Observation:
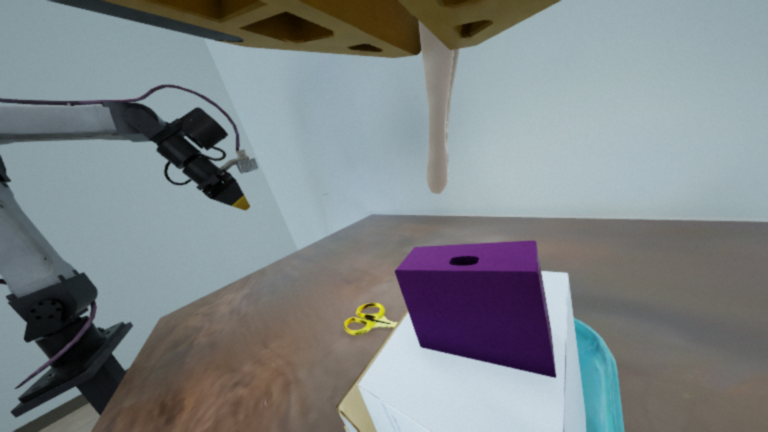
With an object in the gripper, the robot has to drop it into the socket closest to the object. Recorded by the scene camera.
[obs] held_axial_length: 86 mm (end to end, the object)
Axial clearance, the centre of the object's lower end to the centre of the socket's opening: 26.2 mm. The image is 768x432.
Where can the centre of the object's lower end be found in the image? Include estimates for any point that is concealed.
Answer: (436, 191)
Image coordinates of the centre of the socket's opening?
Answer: (463, 260)
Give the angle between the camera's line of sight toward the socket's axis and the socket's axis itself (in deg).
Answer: 61.1°
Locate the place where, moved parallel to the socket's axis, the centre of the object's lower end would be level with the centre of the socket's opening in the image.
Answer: (457, 268)
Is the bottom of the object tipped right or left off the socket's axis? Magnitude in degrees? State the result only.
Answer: left, 14.8°
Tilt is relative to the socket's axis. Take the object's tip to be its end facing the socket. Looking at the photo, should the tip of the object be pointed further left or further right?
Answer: It should be pointed further right.
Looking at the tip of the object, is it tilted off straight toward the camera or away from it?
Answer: Away
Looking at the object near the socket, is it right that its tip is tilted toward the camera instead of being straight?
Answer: No
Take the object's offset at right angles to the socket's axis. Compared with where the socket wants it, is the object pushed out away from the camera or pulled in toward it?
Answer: Pulled in
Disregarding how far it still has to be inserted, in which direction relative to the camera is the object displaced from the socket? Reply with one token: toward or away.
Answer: toward
